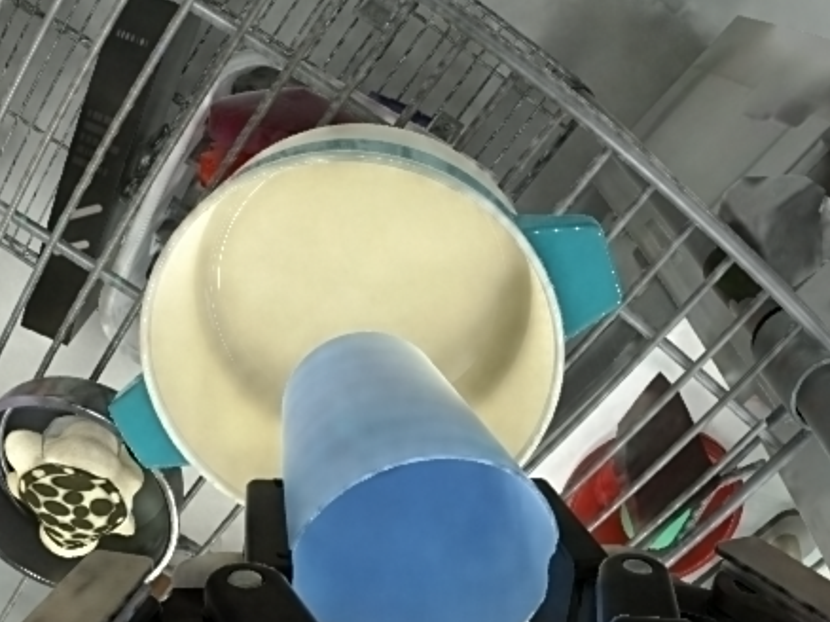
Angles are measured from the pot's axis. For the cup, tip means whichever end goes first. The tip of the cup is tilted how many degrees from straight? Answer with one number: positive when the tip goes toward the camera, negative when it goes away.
-5°

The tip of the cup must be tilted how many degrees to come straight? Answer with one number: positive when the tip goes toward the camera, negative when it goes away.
+5°

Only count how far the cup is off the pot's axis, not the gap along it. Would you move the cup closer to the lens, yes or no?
No

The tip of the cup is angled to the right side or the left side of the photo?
It is angled to the left side.

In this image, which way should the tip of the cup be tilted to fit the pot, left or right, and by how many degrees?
Right, 13 degrees

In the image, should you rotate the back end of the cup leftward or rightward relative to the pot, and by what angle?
Leftward, 13°

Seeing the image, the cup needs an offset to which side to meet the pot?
The left
